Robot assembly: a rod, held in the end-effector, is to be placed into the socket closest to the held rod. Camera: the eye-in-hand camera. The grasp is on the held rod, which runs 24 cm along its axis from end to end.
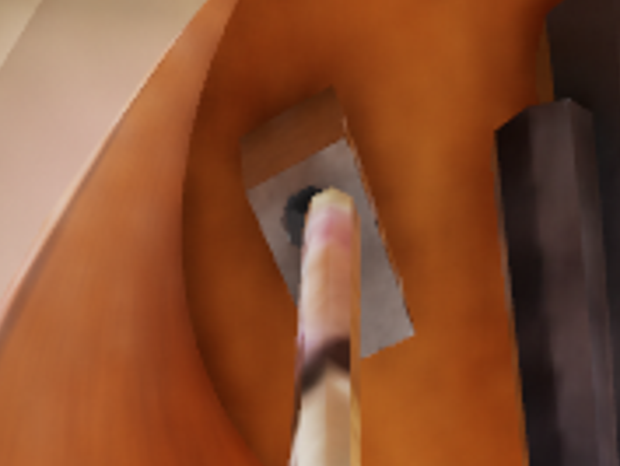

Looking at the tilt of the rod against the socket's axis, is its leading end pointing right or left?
Right
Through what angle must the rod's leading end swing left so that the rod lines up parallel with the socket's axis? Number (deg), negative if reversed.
4.9
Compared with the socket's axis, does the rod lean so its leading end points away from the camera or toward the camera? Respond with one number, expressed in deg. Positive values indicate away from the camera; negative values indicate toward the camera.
-1.1
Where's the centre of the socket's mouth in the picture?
(311, 219)
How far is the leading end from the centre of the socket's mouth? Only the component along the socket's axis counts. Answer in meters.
0.0013 m
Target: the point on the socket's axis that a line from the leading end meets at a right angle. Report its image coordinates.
(312, 222)
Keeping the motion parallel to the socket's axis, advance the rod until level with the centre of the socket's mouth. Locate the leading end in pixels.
(331, 215)
